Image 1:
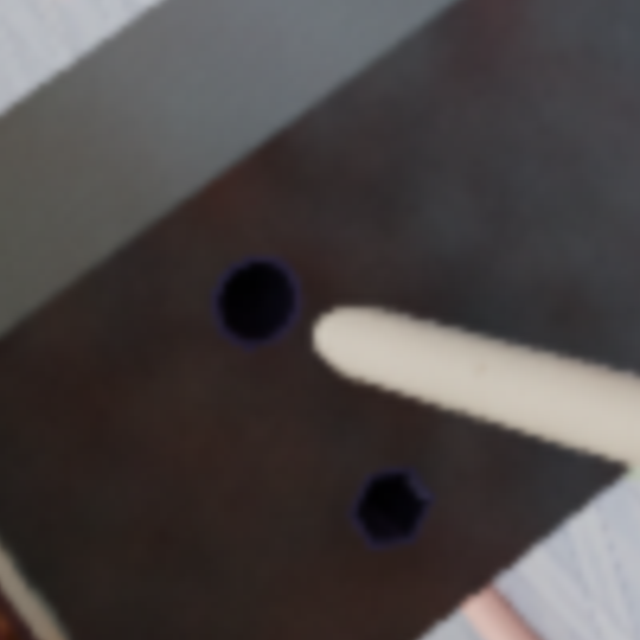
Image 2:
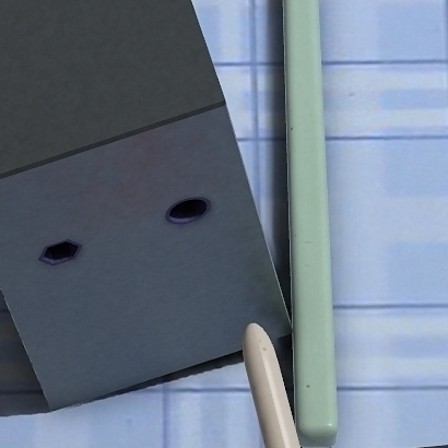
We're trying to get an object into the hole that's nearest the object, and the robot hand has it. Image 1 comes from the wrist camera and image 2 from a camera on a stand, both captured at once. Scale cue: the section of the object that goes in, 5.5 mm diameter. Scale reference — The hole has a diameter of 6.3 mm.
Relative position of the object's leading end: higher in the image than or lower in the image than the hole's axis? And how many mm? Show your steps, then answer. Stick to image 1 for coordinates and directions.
Leading end at (322, 331), hole at (257, 301)
Gap along the axis ≈ 23.5 mm
Pushed straight in, it lands at (228, 266)
Its miss has a component of 38.0 px toward the top of the picture
Scale that way ≈ 12.19 px/mm
Offset = 38.0 / 12.19 = 3.1 mm
So: Higher, 3.1 mm

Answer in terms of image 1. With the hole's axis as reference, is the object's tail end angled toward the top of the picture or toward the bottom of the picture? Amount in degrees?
Up, 3 degrees

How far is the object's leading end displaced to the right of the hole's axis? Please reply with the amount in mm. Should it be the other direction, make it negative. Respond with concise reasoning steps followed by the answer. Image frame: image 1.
Leading end at (322, 331), hole at (257, 301)
Gap along the axis ≈ 23.5 mm
Pushed straight in, it lands at (228, 266)
Its miss has a component of 28.2 px to the left
Scale that way ≈ 11.89 px/mm
Offset = 28.2 / 11.89 = 2.4 mm
So: -2.4
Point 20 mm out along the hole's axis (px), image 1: (337, 358)
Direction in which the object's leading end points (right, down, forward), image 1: [-0.59, 0.00, 0.81]
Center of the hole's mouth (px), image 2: (188, 210)
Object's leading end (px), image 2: (251, 323)
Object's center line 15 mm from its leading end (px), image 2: (273, 411)
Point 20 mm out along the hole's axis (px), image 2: (222, 313)
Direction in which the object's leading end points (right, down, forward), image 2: [-0.22, -0.91, 0.35]
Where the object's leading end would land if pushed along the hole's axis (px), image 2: (210, 202)

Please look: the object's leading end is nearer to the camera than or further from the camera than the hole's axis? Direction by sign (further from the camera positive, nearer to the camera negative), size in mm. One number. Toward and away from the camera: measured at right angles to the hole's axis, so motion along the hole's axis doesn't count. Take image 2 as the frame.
-0.3
